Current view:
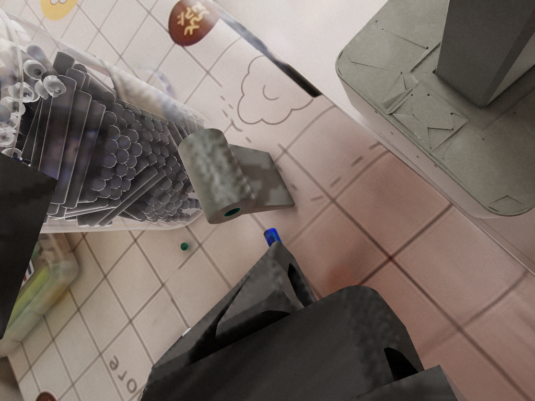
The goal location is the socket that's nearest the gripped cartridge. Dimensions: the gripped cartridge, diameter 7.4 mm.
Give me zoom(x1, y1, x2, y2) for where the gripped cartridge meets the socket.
zoom(220, 170, 320, 270)
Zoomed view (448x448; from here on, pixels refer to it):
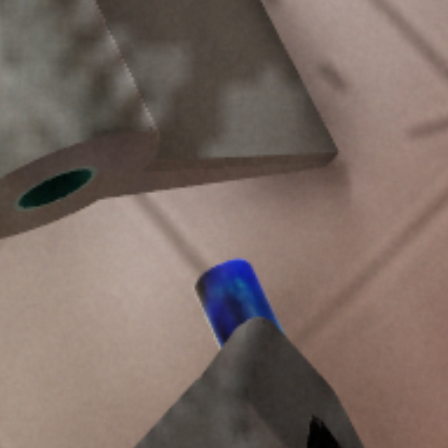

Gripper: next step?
Swing the gripped cartridge's back end 9° away from the viewer, pivoting on its leading end. Move the gripped cartridge 1.32 cm to the left and 0.93 cm toward the viewer. Then slide it straight in.

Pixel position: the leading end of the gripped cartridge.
x=220, y=272

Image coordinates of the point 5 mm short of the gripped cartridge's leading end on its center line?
x=237, y=309

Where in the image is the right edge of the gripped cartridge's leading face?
x=249, y=259

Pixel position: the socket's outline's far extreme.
x=61, y=198

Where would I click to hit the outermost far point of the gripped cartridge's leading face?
x=223, y=281

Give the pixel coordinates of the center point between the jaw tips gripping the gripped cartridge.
x=265, y=383

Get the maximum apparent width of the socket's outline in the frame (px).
79

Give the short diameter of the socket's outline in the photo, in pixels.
22

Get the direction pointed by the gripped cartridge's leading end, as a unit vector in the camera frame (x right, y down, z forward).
[-0.40, -0.82, 0.41]

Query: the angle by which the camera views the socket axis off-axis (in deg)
74

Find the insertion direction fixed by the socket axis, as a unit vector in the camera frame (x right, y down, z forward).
[-0.42, -0.87, 0.27]

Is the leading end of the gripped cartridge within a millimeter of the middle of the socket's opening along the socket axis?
no

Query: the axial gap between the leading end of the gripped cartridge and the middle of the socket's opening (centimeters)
1.51

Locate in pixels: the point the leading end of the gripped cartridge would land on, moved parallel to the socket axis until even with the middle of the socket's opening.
x=167, y=161
